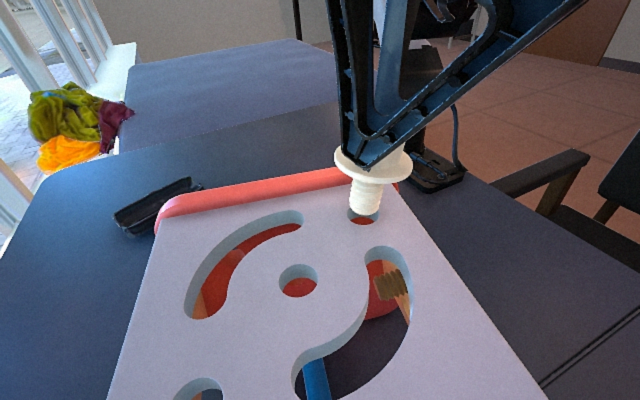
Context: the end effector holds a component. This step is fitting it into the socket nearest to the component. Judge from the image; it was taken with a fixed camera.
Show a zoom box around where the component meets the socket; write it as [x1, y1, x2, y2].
[300, 140, 400, 240]
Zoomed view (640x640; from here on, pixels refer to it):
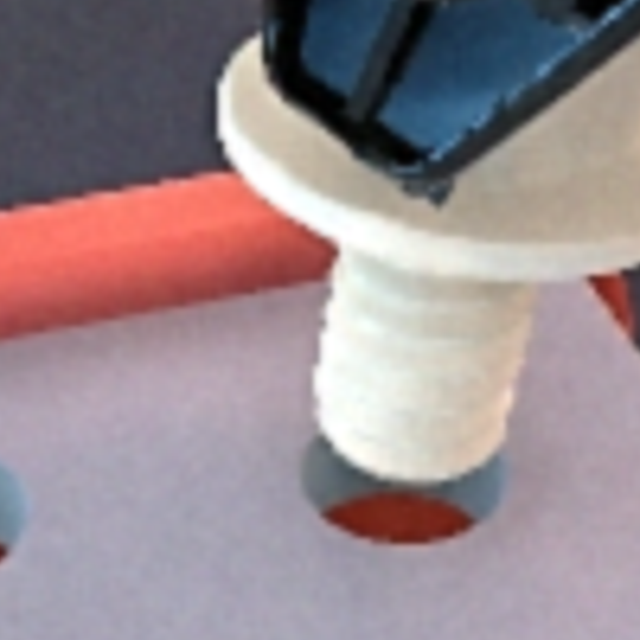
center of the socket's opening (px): (401, 472)
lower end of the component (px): (403, 438)
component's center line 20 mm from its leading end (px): (450, 209)
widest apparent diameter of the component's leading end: 176 px
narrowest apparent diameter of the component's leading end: 106 px
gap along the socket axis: 4 mm
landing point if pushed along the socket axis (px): (402, 478)
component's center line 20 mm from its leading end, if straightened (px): (409, 214)
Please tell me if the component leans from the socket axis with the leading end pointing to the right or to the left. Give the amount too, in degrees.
left, 8 deg
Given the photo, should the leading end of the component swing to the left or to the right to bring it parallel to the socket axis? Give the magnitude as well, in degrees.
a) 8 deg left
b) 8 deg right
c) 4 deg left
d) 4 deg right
b
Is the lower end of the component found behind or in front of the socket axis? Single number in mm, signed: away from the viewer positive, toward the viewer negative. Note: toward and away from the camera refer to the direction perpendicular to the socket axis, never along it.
-1
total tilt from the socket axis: 9 deg
